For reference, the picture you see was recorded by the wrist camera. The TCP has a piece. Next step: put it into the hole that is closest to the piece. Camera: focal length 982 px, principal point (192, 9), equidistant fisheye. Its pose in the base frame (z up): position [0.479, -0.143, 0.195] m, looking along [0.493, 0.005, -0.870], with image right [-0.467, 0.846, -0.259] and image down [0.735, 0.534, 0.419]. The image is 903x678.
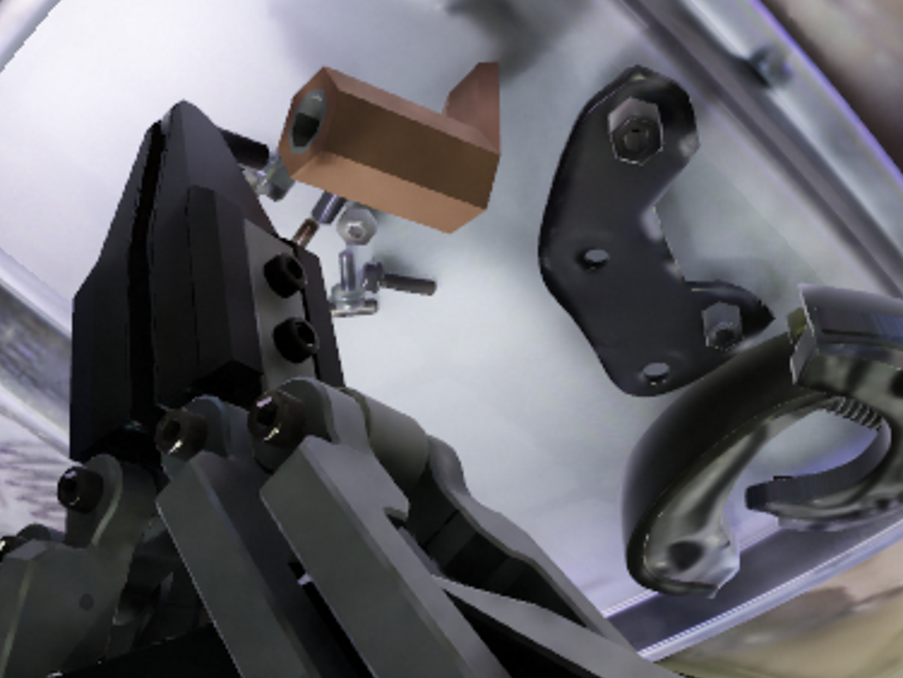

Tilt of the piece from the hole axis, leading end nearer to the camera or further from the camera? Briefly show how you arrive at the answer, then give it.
If it were straight, the piece would be seen about 66° from end-on
It's seen about 54° from end-on
Its tail end leans 66 - 54 = 12° nearer to the camera, so its leading end points further from the camera
Answer: Further
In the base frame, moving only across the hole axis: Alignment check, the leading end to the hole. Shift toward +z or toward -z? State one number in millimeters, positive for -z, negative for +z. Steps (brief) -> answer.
Move toward the bottom of the picture ≈ -8.4 mm, along [0.81, 0.19, 0.56]
Move further from the camera ≈ -4.7 mm, along [0.59, -0.26, -0.76]
z: -8.4 × 0.56 + -4.7 × -0.76 = -1.1 mm
Answer: 1.1
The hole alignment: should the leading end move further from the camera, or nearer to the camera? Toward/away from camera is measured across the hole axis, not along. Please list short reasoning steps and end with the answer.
Leading end at (262, 157), hole at (307, 121)
Gap along the axis ≈ 3.2 mm
Pushed straight in, it lands at (278, 163)
Its miss has a component of 11.8 px further from the camera
Scale that way ≈ 2.52 px/mm
Offset = 11.8 / 2.52 = 4.7 mm
Answer: Nearer
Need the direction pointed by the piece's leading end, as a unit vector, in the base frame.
[0.13, 0.87, -0.48]
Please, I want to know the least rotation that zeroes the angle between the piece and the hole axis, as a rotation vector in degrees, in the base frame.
[10, 3, 7]
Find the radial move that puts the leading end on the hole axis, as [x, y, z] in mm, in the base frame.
[-9.5, -0.4, -1.1]
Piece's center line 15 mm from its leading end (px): (191, 131)
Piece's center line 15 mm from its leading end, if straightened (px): (183, 128)
